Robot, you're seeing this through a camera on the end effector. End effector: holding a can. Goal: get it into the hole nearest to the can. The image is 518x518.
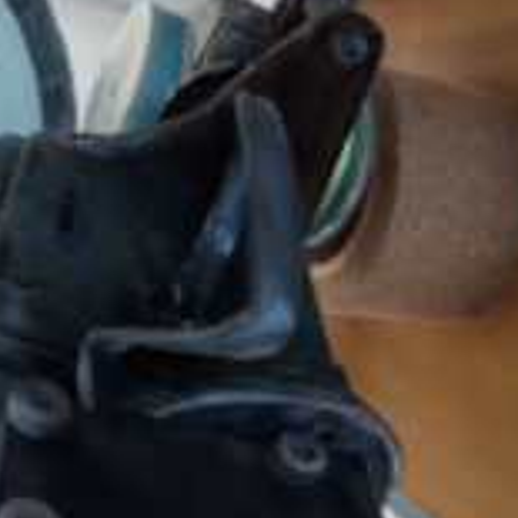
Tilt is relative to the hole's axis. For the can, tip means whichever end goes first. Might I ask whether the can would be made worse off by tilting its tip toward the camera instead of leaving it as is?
No
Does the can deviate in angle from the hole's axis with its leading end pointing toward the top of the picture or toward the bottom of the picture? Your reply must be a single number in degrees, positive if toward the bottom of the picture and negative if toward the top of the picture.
+5
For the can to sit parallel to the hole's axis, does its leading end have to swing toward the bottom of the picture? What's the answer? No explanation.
No
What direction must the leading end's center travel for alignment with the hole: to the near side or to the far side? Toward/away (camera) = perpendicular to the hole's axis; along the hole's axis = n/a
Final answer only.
Far side
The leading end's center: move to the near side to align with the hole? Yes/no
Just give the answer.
No
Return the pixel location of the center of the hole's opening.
(326, 182)
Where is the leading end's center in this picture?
(324, 162)
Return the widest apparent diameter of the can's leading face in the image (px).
171
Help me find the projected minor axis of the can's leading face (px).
85
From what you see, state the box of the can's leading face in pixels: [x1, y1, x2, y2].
[279, 82, 377, 246]
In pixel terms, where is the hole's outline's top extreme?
(343, 100)
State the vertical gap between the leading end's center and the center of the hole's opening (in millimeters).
6.0
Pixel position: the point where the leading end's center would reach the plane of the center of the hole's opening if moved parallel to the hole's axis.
(345, 167)
